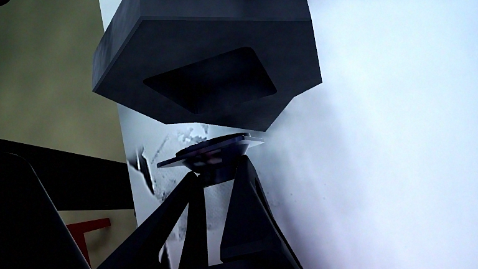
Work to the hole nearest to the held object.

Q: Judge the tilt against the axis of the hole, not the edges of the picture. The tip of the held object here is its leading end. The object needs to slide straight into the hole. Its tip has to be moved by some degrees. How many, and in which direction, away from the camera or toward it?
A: 7 degrees, away from the camera.
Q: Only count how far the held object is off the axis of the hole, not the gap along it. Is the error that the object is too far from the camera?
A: Yes
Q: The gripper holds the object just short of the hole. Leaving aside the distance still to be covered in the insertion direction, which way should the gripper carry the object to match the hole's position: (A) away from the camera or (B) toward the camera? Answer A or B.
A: B
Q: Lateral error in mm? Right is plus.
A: -5.6 mm
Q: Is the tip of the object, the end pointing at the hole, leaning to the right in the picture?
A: No
